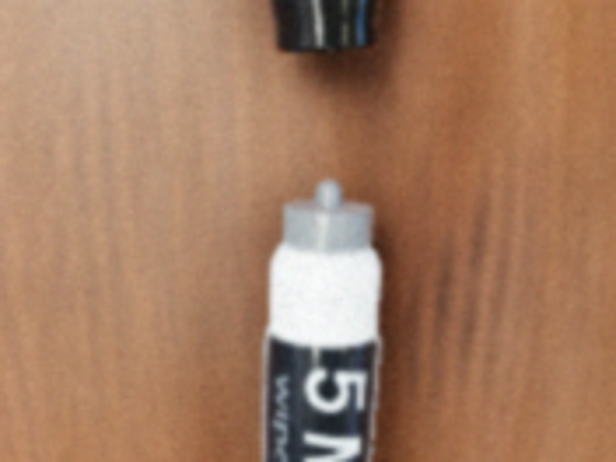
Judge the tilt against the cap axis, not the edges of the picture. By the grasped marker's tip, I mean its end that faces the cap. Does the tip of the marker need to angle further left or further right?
Further left
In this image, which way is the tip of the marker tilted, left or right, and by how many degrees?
Right, 4 degrees
